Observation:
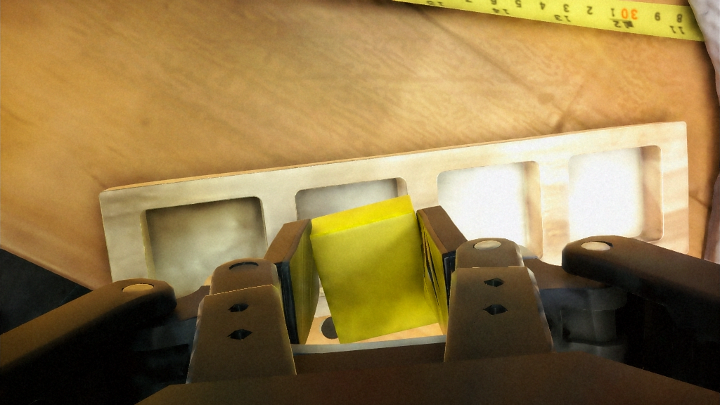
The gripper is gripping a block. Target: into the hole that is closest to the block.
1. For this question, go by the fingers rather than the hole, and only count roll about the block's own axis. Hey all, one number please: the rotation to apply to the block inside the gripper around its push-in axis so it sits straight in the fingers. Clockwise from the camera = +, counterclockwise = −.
10°
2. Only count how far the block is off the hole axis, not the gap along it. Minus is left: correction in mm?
2 mm
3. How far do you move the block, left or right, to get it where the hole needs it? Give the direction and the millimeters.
2 mm right
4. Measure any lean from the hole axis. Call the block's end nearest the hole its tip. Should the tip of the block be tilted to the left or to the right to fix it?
The tip should be tilted to the left.
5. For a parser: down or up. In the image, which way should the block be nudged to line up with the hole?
down
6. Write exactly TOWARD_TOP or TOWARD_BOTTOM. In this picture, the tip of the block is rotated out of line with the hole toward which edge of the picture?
TOWARD_TOP
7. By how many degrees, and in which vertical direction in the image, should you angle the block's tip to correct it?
8° down
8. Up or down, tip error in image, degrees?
Up 8°
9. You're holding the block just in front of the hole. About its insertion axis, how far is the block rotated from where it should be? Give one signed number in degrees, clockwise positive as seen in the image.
-10°
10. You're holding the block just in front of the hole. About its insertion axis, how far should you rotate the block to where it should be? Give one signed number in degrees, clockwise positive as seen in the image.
+10°
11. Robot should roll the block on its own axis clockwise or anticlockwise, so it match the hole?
clockwise
